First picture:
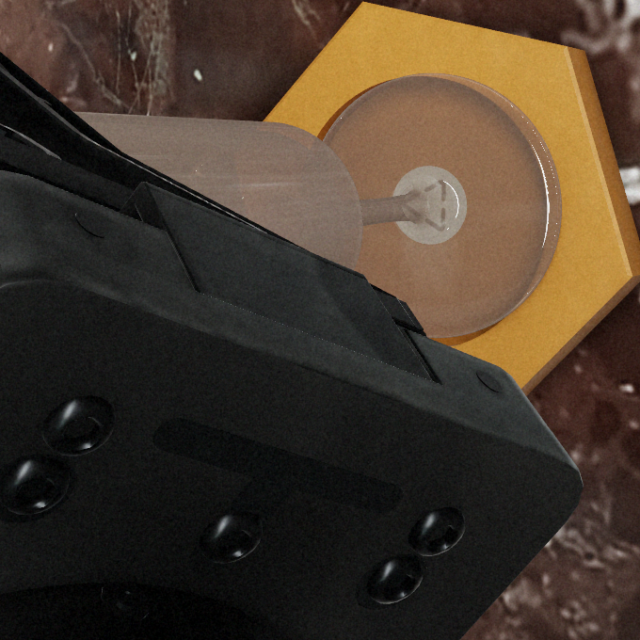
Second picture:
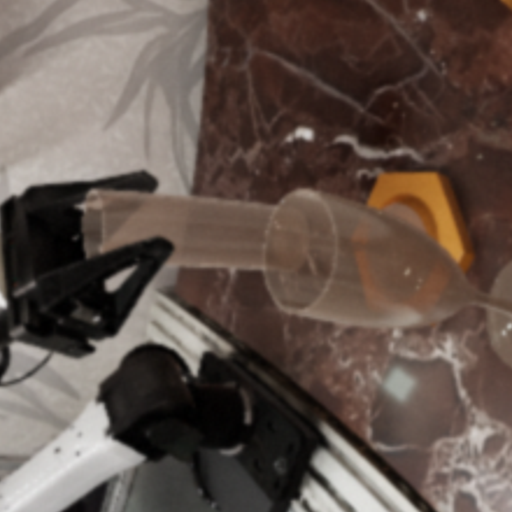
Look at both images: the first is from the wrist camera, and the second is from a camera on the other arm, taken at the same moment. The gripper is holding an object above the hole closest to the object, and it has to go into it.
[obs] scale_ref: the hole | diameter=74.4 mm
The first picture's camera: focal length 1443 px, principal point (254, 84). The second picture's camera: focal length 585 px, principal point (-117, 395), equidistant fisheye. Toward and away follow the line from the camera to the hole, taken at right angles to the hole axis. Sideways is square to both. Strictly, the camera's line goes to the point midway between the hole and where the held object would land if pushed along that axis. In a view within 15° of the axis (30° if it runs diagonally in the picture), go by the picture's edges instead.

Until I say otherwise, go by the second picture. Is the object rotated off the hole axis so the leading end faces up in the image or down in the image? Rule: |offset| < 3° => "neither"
Up
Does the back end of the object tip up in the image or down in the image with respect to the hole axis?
Down
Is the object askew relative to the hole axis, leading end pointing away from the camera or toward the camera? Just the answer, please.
Toward
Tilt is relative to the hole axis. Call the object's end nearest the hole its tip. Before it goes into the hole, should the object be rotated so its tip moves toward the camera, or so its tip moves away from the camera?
It should be rotated so its tip moves away from the camera.
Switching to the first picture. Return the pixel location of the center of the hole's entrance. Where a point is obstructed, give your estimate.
(416, 212)
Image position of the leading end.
(431, 204)
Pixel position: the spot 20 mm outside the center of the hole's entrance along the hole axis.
(384, 213)
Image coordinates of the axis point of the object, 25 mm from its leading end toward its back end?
(399, 208)
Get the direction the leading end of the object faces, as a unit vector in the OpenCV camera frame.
[0.43, 0.04, 0.90]
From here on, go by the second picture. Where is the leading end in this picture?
(397, 252)
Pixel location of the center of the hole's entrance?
(402, 243)
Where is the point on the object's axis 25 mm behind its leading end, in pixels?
(374, 249)
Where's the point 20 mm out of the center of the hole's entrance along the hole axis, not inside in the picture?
(385, 238)
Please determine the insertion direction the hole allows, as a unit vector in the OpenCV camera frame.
[1.00, 0.05, -0.01]
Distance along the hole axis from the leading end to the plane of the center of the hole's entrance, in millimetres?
5.5 mm
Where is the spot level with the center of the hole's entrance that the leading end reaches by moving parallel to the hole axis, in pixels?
(401, 253)
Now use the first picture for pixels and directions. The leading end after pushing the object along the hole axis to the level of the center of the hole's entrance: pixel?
(439, 204)
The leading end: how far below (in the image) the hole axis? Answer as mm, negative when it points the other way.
-1.8
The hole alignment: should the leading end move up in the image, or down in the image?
Down
